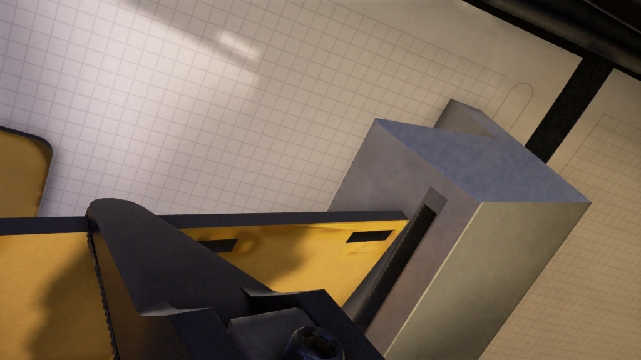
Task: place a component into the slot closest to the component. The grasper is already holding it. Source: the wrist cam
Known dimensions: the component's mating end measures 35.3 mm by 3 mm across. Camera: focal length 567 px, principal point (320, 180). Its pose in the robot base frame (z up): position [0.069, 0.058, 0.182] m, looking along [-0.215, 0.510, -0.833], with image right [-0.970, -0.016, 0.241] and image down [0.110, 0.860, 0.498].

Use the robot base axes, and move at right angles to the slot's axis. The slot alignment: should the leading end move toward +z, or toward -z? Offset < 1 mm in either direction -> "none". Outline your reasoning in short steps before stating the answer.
Move toward the bottom of the picture ≈ 1.8 mm, along [0.02, 0.75, 0.66]
Move away from the viewer ≈ -5.0 mm, along [0.55, 0.54, -0.63]
z: 1.8 × 0.66 + -5.0 × -0.63 = 4.3 mm
Answer: +z
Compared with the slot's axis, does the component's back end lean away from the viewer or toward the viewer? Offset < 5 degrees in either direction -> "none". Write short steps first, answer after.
If it were straight, the component would be seen about 41° from end-on
It's seen about 42° from end-on
Its back end leans 42 - 41 = 1° away from the viewer, so its leading end points toward the viewer
Answer: none
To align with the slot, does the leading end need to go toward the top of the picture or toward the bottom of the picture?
down
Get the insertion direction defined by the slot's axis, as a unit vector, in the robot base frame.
[-0.83, 0.38, -0.41]
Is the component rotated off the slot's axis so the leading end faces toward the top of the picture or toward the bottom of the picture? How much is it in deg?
0 degrees
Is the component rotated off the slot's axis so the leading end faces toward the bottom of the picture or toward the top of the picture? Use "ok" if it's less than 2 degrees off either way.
ok
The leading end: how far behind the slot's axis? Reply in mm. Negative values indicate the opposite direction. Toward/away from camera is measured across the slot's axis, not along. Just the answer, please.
5.0
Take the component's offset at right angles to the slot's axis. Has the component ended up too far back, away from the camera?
Yes
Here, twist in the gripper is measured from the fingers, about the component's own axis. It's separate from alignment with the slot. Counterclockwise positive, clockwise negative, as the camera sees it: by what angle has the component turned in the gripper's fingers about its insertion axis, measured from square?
-9°
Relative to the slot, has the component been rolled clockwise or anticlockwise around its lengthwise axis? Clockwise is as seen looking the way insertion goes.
clockwise
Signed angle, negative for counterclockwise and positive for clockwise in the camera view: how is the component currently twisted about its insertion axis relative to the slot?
9°
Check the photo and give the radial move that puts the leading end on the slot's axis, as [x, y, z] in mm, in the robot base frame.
[-2.7, -1.3, 4.4]
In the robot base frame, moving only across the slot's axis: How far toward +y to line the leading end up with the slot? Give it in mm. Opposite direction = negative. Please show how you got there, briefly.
Move toward the bottom of the picture ≈ 1.8 mm, along [0.02, 0.75, 0.66]
Move away from the viewer ≈ -5.0 mm, along [0.55, 0.54, -0.63]
y: 1.8 × 0.75 + -5.0 × 0.54 = -1.4 mm
Answer: -1.4
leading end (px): (366, 267)
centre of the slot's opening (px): (391, 271)
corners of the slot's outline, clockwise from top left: (423, 202), (437, 214), (363, 335), (352, 323)
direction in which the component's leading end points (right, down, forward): [0.72, 0.02, 0.69]
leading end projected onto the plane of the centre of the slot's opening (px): (374, 266)
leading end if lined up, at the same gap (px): (383, 273)
